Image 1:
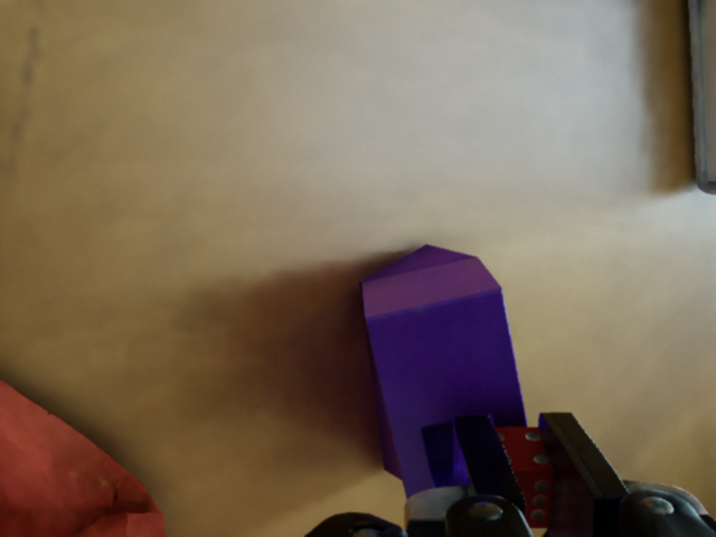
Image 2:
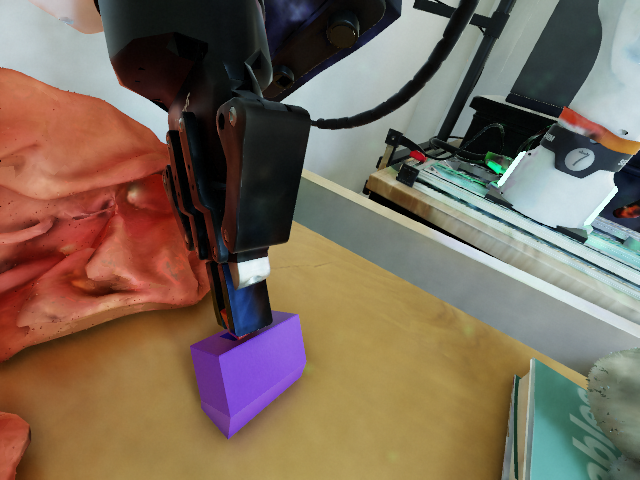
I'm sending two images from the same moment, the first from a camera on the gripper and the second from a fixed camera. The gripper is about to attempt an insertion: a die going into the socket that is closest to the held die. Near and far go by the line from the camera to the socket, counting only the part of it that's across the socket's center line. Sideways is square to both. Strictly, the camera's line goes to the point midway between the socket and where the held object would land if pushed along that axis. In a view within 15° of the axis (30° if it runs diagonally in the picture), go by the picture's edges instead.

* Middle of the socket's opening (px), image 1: [462, 452]
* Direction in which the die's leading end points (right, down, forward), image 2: [0.30, 0.93, 0.22]
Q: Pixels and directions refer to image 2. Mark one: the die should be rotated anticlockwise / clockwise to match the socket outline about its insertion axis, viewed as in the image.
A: anticlockwise
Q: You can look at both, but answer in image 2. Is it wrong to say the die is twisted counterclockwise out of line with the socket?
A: Yes
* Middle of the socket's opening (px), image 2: [238, 332]
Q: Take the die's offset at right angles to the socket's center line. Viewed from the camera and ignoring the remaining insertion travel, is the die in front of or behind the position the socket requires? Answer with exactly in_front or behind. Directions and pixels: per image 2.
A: in_front
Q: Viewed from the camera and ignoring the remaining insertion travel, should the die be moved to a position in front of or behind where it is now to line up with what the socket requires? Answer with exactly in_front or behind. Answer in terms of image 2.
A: behind
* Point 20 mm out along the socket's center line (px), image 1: [477, 498]
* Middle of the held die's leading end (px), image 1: [507, 454]
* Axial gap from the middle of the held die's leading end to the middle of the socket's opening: 3.7 mm
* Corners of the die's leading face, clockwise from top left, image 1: [475, 425], [545, 425], [537, 481], [470, 482]
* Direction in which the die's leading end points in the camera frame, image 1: [-0.02, -0.41, 0.91]
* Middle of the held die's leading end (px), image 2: [245, 329]
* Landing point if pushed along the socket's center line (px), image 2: [247, 335]
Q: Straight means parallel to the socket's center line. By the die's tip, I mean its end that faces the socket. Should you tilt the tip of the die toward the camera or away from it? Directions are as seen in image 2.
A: toward
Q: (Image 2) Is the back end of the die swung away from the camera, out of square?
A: No
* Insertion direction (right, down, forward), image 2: [0.15, 0.98, 0.10]
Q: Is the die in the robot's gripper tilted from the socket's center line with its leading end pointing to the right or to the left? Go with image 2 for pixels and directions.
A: Right
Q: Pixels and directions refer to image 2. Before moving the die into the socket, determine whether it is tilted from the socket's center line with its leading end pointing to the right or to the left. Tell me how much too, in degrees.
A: Right, 11°
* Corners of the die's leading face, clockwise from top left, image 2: [228, 333], [251, 319], [263, 325], [238, 340]
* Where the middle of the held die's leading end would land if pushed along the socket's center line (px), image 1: [503, 446]
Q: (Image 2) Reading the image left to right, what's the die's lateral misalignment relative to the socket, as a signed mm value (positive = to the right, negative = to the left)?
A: +4.1 mm
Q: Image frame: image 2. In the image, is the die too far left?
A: No
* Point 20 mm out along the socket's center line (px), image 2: [232, 299]
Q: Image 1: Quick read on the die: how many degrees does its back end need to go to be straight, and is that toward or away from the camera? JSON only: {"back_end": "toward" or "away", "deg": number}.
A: {"back_end": "toward", "deg": 11}
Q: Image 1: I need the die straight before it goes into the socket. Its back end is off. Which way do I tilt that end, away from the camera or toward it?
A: Toward the camera.
